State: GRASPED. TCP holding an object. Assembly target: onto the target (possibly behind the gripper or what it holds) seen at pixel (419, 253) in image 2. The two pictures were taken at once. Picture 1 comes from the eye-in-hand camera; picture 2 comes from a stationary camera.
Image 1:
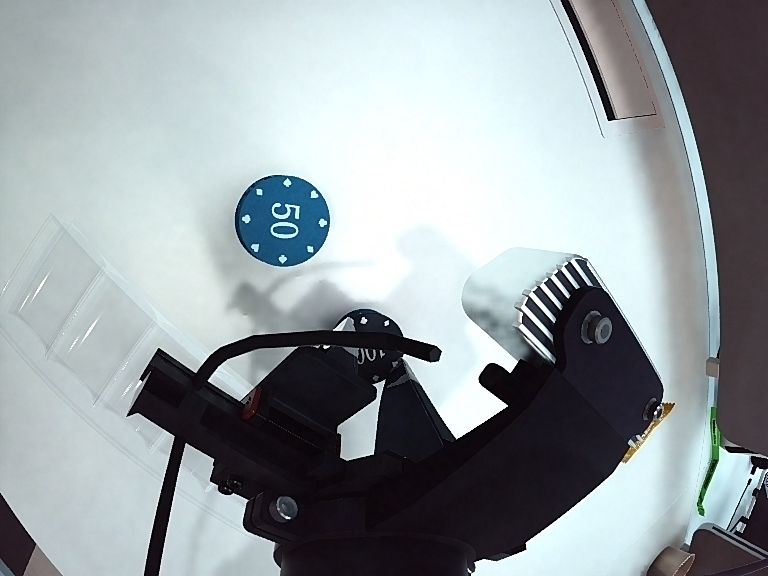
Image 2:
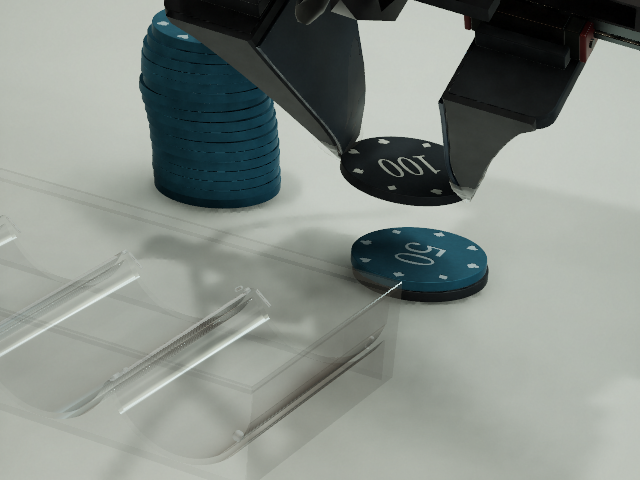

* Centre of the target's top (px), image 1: (364, 343)
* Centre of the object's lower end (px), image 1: (368, 348)
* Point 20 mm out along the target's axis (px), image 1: (374, 351)
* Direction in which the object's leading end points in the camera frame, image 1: [-0.34, -0.16, 0.93]
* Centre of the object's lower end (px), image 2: (408, 175)
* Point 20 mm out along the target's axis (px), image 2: (424, 188)
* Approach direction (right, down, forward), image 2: [-0.06, 0.92, 0.40]
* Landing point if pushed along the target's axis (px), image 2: (402, 250)
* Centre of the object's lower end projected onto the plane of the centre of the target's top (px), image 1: (357, 339)
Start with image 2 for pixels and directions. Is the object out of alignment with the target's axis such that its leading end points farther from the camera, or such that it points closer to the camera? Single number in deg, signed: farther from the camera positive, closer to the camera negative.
3.2
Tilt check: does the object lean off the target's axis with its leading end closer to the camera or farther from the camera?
Farther
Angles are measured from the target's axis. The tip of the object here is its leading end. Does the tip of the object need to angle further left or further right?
Further right
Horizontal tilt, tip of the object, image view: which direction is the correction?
Right
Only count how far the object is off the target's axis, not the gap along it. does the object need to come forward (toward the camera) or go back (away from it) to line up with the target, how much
forward, 1.2 mm
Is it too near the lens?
No
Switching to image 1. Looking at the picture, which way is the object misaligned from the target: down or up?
Up
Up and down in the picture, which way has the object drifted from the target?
Up
